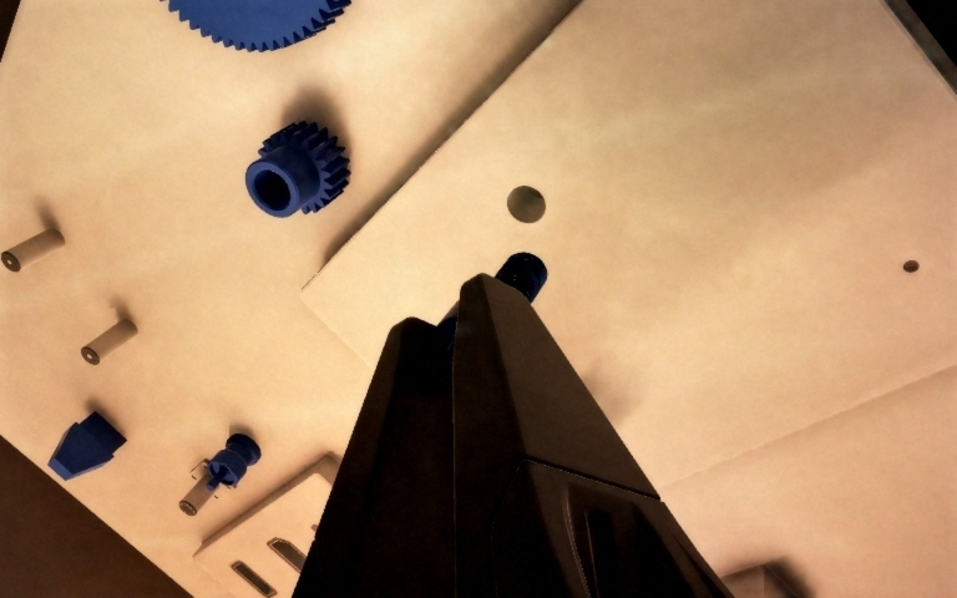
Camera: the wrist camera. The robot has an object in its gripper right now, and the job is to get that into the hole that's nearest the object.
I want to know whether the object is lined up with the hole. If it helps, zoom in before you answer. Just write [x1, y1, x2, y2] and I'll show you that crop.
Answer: [470, 120, 690, 340]
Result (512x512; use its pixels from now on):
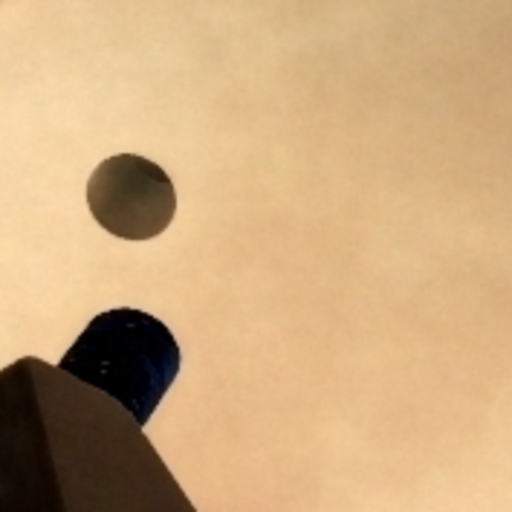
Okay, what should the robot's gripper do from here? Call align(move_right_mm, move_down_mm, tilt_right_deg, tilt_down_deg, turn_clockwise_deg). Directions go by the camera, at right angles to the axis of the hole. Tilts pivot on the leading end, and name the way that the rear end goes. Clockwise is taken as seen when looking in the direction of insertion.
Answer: align(-9.4, 2.0, 3, 1, 0)
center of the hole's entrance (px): [130, 197]
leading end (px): [132, 351]
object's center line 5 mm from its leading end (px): [111, 380]
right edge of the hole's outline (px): [175, 204]
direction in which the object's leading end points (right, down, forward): [0.38, -0.48, 0.79]
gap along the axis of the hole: 31.5 mm
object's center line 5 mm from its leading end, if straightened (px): [113, 382]
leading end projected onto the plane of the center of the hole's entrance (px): [225, 192]
